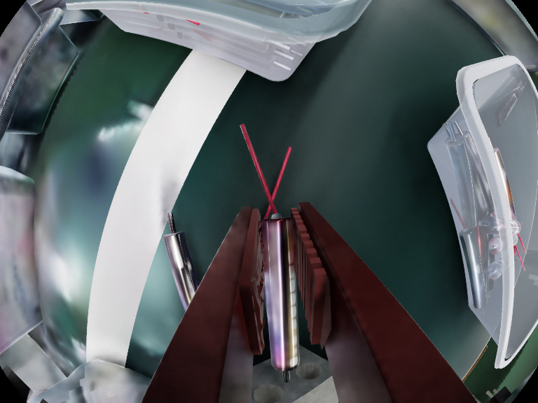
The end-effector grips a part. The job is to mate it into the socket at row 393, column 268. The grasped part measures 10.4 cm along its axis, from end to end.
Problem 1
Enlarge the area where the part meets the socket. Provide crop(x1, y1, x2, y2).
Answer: crop(220, 263, 360, 403)
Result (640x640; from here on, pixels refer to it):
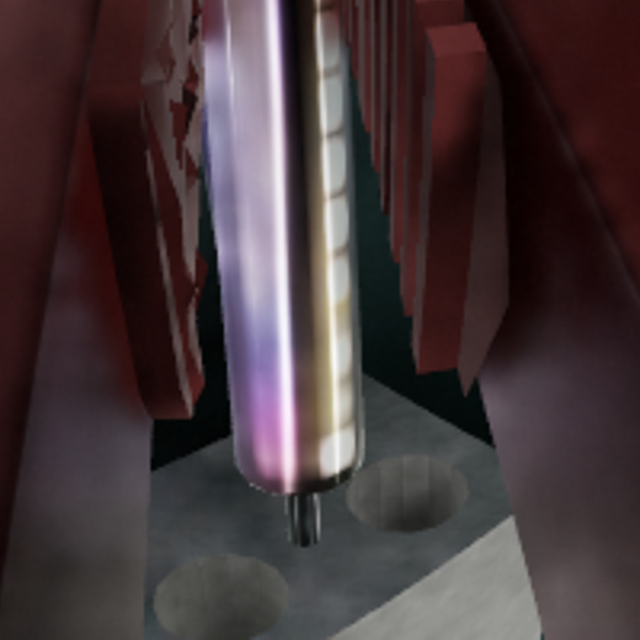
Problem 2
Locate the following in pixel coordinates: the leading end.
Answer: [304, 539]
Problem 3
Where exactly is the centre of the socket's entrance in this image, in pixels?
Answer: [221, 598]
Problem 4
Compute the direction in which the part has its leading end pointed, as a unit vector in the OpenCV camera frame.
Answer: [0.07, 0.99, -0.08]
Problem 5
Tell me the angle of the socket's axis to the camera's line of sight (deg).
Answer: 40°
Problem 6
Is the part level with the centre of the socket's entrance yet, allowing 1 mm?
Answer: No
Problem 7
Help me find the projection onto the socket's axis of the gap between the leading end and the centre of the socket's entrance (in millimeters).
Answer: 5.5 mm
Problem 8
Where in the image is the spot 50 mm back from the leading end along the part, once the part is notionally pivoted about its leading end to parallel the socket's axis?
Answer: [261, 72]
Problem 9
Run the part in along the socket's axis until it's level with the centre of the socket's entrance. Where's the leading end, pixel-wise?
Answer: [307, 573]
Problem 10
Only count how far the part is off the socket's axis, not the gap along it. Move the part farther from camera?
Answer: No
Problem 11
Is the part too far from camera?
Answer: Yes
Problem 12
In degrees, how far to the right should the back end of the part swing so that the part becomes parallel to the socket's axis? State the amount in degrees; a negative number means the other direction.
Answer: -1
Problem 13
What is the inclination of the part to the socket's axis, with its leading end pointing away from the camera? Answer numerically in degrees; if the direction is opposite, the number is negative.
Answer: -4
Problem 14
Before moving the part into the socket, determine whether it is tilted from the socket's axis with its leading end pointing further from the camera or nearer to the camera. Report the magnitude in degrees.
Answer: Nearer, 4°
